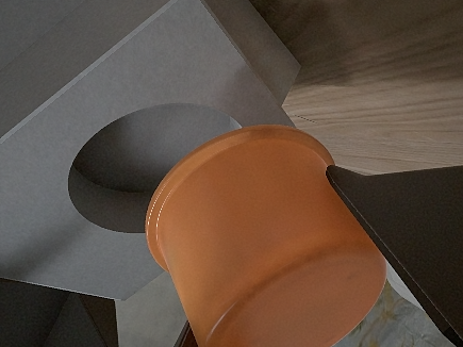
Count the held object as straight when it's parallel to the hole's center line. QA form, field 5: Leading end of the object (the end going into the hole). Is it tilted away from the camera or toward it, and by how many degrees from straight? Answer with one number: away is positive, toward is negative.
10°

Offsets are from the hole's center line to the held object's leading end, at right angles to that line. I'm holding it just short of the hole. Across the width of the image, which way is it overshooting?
To the right.

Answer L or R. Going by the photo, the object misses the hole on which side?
R

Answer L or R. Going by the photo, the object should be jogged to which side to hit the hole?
L

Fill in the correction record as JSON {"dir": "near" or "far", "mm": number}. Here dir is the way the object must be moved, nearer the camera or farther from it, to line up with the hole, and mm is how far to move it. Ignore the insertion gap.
{"dir": "far", "mm": 5}

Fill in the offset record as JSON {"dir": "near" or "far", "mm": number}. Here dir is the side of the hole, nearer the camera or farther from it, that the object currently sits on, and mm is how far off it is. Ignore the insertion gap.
{"dir": "near", "mm": 5}
